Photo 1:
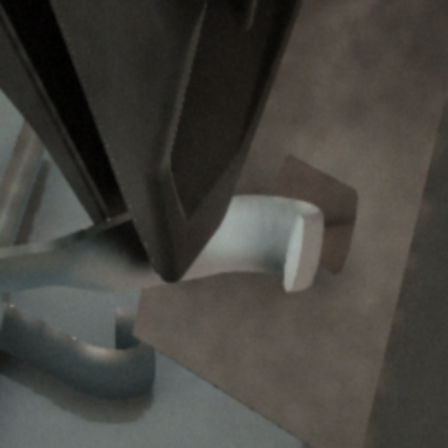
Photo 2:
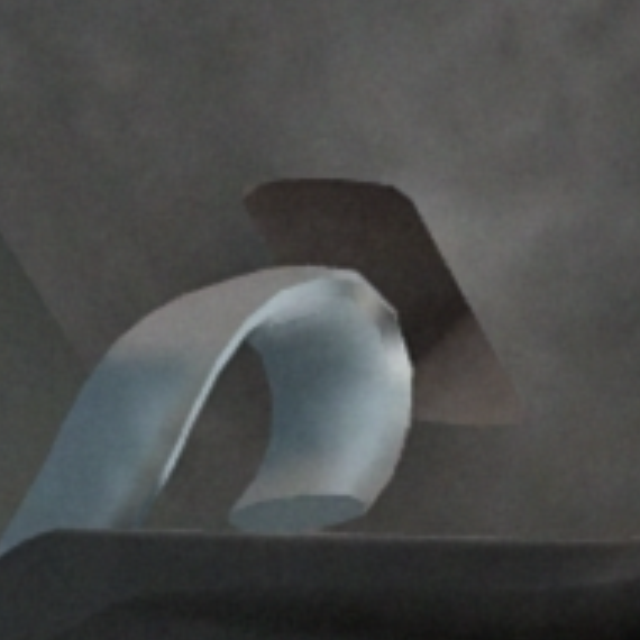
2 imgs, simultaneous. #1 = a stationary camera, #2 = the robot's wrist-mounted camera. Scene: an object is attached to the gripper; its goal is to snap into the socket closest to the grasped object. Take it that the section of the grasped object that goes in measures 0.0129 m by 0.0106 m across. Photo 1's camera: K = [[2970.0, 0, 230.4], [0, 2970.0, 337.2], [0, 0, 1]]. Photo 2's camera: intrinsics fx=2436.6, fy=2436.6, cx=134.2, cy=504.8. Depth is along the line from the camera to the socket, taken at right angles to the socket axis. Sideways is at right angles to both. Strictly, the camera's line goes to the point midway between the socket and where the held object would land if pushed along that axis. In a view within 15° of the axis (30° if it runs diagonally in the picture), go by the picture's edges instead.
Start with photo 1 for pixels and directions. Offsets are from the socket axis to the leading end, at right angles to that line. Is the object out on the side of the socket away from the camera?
Yes
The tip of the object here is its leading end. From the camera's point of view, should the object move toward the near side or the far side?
Toward the near side.
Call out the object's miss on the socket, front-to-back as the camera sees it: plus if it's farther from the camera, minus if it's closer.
+2.5 mm
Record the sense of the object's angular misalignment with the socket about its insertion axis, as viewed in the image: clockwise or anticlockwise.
anticlockwise
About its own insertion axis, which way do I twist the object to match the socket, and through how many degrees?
Clockwise, through 8 degrees.
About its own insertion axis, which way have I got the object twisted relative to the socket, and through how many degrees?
Counterclockwise, through 8 degrees.
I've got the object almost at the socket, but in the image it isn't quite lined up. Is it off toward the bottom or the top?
bottom
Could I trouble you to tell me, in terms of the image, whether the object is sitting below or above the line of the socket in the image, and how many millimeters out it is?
Below, 2.9 mm
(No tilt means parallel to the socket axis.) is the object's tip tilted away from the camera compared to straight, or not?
yes
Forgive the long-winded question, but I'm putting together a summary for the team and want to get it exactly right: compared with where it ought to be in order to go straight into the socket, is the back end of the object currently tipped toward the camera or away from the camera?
Toward
